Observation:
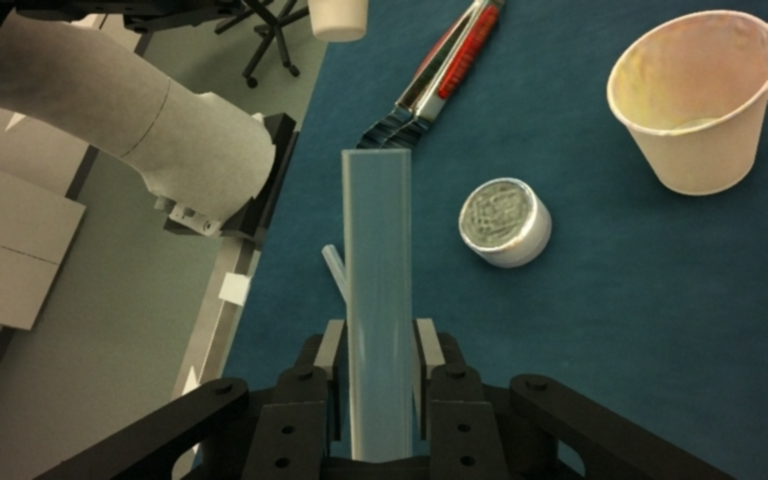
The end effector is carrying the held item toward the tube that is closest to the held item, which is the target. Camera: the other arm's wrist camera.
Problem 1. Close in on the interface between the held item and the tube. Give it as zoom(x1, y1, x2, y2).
zoom(240, 0, 460, 220)
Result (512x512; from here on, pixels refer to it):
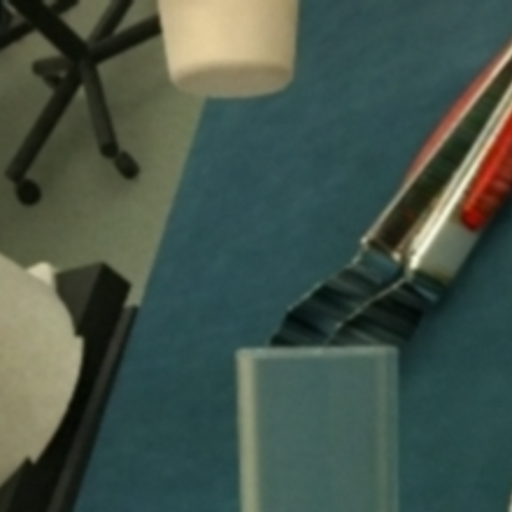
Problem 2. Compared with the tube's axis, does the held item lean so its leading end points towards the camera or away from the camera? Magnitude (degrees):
1 degree towards
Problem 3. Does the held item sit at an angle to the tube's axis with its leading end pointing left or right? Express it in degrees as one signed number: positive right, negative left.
1
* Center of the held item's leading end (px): [232, 84]
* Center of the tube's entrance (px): [316, 347]
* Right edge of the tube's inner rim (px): [388, 346]
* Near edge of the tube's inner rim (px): [319, 347]
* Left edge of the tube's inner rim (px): [244, 348]
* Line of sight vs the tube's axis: 90 degrees
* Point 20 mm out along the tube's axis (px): [313, 186]
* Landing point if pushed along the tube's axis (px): [240, 348]
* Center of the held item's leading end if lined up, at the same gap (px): [311, 82]
